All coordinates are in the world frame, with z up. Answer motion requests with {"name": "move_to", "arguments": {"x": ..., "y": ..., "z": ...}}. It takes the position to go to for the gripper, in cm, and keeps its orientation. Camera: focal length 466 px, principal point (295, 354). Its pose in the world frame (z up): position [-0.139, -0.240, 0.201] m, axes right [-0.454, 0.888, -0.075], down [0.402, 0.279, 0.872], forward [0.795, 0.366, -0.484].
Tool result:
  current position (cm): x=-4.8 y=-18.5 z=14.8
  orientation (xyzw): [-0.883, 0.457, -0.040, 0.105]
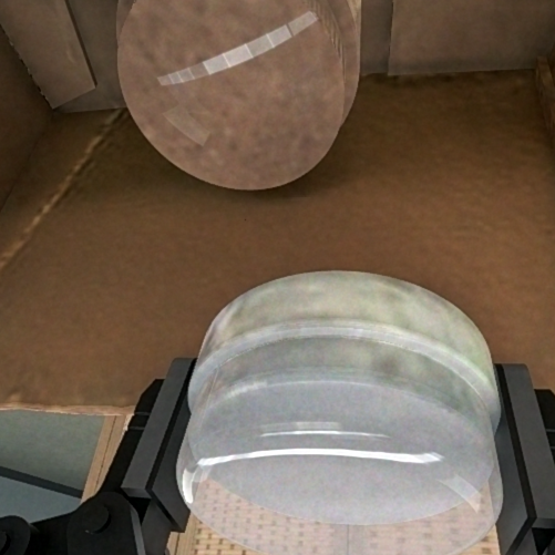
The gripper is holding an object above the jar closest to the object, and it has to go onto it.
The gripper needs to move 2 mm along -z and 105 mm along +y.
{"name": "move_to", "arguments": {"x": -4.8, "y": -8.0, "z": 14.6}}

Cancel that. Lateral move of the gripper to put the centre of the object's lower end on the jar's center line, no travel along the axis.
{"name": "move_to", "arguments": {"x": -5.7, "y": -22.8, "z": 14.8}}
